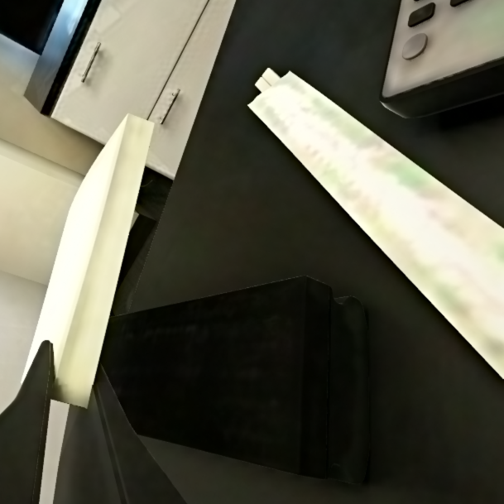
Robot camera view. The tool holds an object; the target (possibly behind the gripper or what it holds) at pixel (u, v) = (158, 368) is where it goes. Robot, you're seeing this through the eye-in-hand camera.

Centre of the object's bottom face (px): [88, 280]
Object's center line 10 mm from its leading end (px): [60, 271]
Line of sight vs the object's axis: 80°
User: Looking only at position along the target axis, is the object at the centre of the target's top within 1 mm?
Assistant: No
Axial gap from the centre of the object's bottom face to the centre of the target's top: 45 mm
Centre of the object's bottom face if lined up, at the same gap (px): [56, 341]
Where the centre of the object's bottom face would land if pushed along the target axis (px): [192, 314]
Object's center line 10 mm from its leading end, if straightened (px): [62, 271]
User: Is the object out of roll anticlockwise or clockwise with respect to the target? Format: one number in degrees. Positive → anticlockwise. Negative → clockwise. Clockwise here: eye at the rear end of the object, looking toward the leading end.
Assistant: -3
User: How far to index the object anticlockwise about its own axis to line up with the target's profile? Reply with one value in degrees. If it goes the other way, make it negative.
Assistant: 3
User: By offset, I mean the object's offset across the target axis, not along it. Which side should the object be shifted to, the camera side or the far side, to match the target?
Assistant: The far side, 13 mm.
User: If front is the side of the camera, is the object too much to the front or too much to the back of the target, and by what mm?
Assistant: Too much to the front, 13 mm.
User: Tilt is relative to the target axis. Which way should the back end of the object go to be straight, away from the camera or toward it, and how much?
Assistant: Toward the camera, 12 degrees.
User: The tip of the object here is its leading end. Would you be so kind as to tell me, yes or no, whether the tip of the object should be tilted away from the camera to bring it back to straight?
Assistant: Yes
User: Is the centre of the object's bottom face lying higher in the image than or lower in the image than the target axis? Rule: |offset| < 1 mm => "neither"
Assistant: Higher
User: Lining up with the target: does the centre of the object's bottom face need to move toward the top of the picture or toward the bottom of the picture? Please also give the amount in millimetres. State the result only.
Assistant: Down, 24 mm
